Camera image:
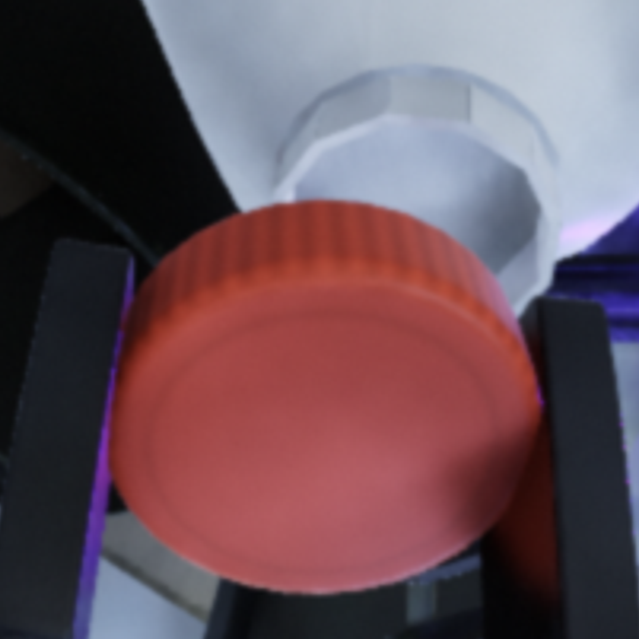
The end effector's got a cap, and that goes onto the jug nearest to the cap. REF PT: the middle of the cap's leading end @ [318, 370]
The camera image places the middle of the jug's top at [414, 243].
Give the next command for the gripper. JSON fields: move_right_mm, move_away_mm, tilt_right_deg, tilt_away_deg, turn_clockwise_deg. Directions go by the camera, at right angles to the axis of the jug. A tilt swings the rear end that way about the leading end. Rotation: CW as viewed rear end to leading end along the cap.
{"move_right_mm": 8.3, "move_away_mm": -0.3, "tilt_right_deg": -9, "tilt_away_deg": 7, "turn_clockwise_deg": 0}
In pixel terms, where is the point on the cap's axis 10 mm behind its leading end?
[322, 435]
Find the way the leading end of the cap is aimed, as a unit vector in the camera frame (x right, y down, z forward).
[-0.02, -0.37, 0.93]
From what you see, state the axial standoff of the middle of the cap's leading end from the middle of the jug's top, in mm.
22.7
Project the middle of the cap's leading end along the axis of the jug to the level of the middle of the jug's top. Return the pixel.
[343, 236]
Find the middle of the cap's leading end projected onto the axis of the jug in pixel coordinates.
[402, 379]
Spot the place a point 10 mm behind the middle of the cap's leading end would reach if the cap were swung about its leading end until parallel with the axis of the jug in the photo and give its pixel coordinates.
[304, 443]
